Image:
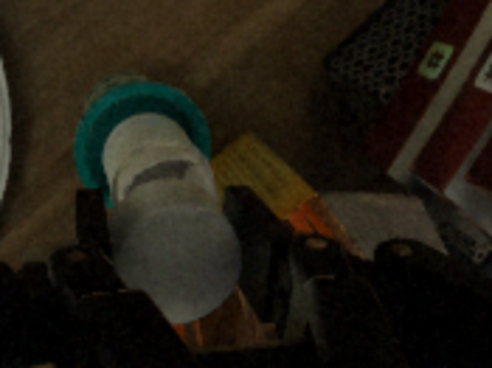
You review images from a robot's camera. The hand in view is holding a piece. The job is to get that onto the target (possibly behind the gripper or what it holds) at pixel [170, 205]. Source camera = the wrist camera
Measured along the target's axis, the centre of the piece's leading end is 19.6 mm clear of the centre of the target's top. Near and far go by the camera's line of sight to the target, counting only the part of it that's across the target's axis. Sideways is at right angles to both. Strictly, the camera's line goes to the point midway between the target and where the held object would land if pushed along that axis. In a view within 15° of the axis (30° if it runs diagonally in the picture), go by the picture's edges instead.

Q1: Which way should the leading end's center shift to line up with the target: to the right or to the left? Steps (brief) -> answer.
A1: Leading end at (165, 235), target at (170, 205)
Gap along the axis ≈ 19.6 mm
Pushed straight on, it lands at (152, 207)
Its miss has a component of 16.8 px to the left
Scale that way ≈ 3.37 px/mm
Offset = 16.8 / 3.37 = 5.0 mm
Final answer: right
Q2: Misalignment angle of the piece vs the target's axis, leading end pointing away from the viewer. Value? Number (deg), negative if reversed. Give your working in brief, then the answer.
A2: If it were straight, the piece would be seen about 28° from end-on
It's seen about 27° from end-on
Its tail end leans 28 - 27 = 1° toward the viewer, so its leading end points away from the viewer
Final answer: 1
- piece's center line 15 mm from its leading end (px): (175, 260)
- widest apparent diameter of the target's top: 99 px
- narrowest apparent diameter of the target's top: 88 px
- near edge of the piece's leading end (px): (140, 184)
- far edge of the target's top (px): (188, 244)
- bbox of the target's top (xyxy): [120, 157, 218, 249]
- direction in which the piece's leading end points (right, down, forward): [-0.06, -0.30, 0.95]
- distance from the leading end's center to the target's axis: 5.3 mm
